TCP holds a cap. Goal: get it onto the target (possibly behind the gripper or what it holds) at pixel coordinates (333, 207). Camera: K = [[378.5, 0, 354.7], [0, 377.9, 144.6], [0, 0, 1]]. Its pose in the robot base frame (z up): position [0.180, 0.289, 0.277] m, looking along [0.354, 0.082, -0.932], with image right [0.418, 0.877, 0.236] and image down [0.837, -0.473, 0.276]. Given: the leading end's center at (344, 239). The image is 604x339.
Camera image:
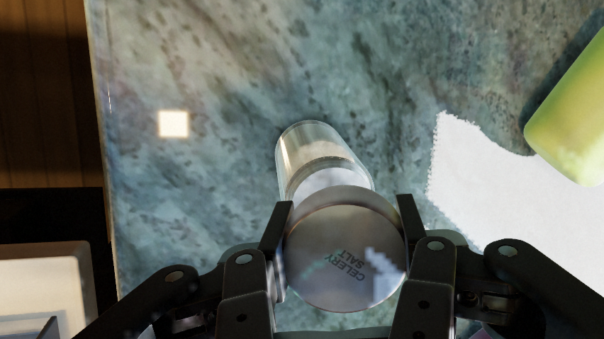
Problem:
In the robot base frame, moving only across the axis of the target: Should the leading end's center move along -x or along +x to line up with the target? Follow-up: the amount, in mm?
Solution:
-x, 2 mm
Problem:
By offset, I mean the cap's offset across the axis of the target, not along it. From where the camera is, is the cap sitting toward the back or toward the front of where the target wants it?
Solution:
back
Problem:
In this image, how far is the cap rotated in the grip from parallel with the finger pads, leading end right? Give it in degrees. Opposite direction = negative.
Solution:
-0.7
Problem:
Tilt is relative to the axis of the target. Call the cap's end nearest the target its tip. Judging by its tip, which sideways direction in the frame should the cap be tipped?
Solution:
Left
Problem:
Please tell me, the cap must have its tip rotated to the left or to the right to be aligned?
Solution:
To the left.
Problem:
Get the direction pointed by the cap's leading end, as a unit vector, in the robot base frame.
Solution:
[0.10, 0.20, -0.97]
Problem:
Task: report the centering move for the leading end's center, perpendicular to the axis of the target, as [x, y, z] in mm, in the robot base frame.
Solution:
[-1.5, 0.9, 0.0]
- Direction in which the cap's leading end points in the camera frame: [-0.01, -0.28, 0.96]
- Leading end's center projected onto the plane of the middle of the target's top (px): (333, 210)
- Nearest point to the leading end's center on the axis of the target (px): (345, 235)
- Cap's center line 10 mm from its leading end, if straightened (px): (350, 253)
